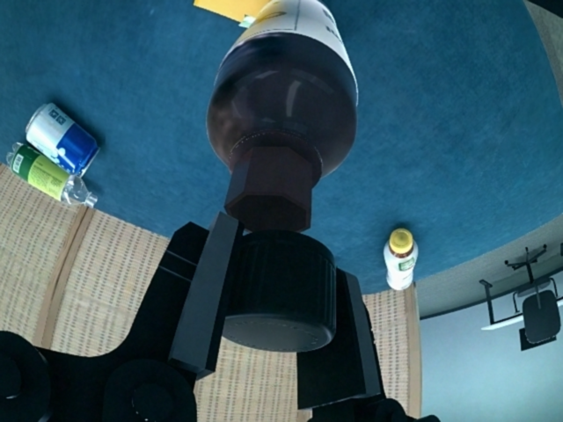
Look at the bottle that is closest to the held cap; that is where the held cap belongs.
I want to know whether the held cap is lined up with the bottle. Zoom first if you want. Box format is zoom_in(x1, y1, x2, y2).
zoom_in(170, 130, 380, 340)
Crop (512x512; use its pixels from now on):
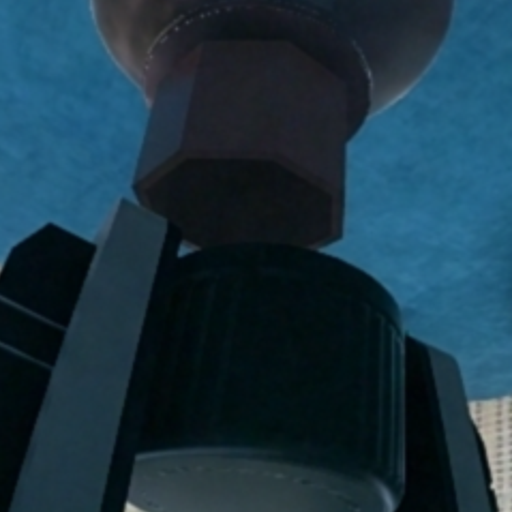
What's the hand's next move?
Swing the held cap's rear end 11.8° to the far side, pivoting on its leading end. Shift the held cap 4.6 mm left and 4.1 mm to the near side. Then guide it straight on.
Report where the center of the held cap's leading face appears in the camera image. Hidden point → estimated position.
(267, 334)
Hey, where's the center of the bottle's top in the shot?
(240, 215)
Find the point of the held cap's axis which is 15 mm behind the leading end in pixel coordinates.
(251, 461)
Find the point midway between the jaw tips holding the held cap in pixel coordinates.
(254, 371)
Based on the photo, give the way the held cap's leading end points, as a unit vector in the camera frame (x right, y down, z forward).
[0.10, -0.70, 0.71]
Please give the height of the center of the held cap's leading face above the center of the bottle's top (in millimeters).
12.4 mm
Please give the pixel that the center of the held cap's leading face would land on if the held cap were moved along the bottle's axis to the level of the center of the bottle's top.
(277, 237)
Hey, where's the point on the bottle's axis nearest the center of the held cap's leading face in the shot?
(226, 315)
